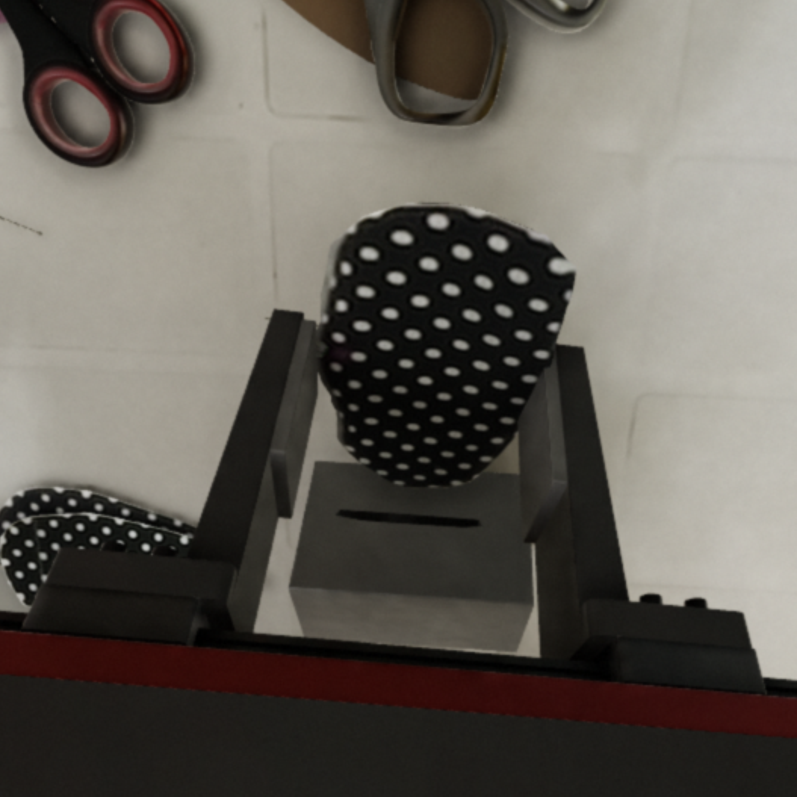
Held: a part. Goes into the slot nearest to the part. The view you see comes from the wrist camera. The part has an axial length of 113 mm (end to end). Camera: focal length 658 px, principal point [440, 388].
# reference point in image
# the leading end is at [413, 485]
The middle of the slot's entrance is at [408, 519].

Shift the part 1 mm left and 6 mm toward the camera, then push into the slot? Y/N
No. Swing the part's tail end 4 degrees left and 7 degrees away from the camera, pivoting on its leading end. Then make that move, and push it straight in.
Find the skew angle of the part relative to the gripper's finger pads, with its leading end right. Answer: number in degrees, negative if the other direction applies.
1
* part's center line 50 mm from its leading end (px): [427, 400]
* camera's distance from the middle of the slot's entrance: 21.5 cm
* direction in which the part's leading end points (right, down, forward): [-0.11, 0.55, 0.83]
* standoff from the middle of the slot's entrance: 10 mm
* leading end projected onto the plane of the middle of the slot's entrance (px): [413, 502]
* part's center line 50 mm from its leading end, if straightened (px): [414, 382]
